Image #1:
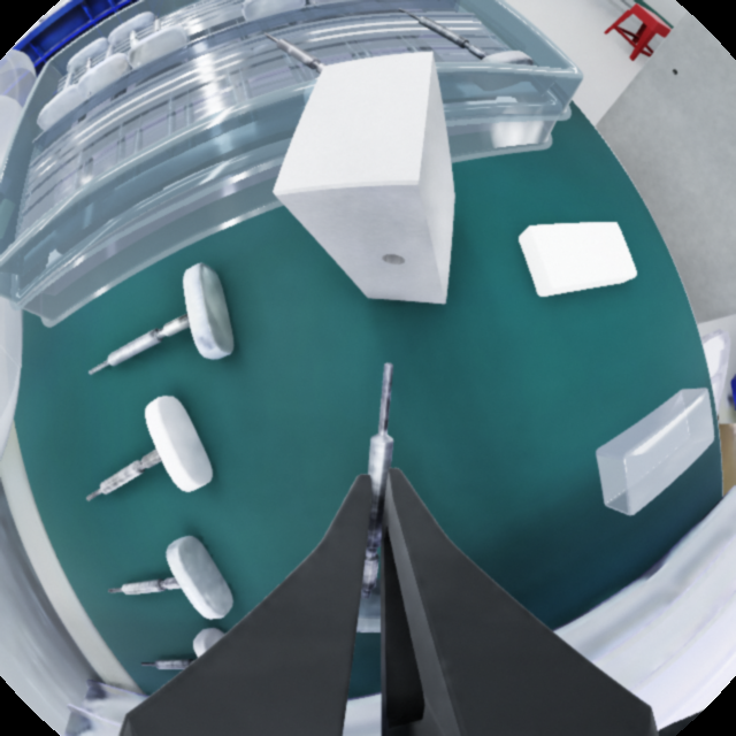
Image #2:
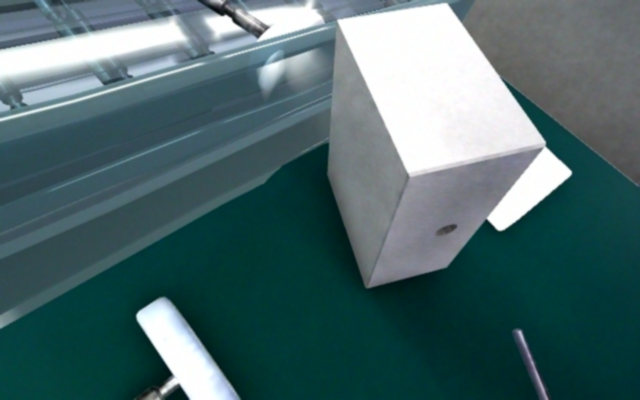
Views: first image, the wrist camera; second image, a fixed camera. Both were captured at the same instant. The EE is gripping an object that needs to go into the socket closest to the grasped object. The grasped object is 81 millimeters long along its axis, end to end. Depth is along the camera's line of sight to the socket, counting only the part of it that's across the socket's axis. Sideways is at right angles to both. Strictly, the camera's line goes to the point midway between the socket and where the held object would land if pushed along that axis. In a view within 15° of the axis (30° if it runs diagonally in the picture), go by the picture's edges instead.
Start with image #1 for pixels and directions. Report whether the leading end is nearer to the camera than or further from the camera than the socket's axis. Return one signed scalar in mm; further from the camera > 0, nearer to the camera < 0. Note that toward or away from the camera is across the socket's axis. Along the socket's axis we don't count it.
-4

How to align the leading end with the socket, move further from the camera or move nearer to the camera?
further

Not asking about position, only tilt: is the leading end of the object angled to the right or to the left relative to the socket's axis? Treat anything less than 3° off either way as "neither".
left

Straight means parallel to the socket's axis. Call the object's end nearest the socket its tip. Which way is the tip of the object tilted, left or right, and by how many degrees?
Left, 4 degrees

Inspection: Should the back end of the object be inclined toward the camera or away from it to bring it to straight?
The back end should be inclined 11° toward the camera.

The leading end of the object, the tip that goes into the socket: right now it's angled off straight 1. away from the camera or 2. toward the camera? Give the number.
2
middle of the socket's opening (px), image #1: (393, 259)
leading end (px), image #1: (388, 363)
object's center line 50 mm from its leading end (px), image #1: (371, 540)
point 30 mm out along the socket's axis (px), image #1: (376, 368)
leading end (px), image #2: (516, 329)
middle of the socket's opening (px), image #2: (446, 230)
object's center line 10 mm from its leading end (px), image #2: (535, 374)
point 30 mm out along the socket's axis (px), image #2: (499, 342)
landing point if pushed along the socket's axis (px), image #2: (461, 222)
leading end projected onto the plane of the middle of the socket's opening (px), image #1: (404, 255)
